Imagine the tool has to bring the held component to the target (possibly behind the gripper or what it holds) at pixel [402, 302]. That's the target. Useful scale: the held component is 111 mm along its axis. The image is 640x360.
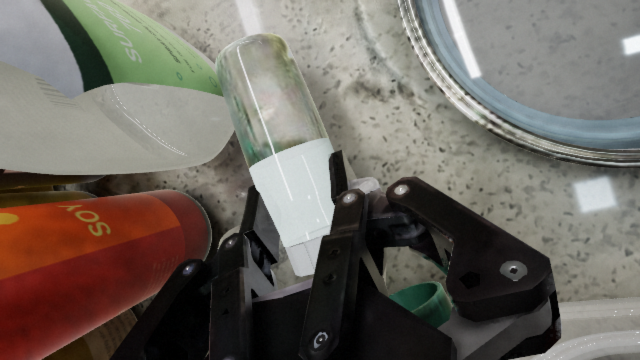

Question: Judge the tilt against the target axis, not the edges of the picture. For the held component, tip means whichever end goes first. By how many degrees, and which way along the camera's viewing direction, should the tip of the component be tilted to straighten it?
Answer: 3° toward the camera

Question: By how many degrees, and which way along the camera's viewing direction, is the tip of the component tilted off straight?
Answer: 3° away from the camera

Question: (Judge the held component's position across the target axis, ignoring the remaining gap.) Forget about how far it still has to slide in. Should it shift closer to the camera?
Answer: No

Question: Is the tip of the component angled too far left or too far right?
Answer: Too far left

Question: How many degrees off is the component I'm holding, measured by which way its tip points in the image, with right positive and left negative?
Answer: -6°

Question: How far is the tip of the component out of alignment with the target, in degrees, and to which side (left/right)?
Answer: 6 degrees, left

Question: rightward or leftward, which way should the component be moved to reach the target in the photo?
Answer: rightward

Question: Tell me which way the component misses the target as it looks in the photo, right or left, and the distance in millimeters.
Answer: Left, 21.7 millimeters

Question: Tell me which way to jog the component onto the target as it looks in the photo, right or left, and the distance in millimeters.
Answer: Right, 21.7 millimeters
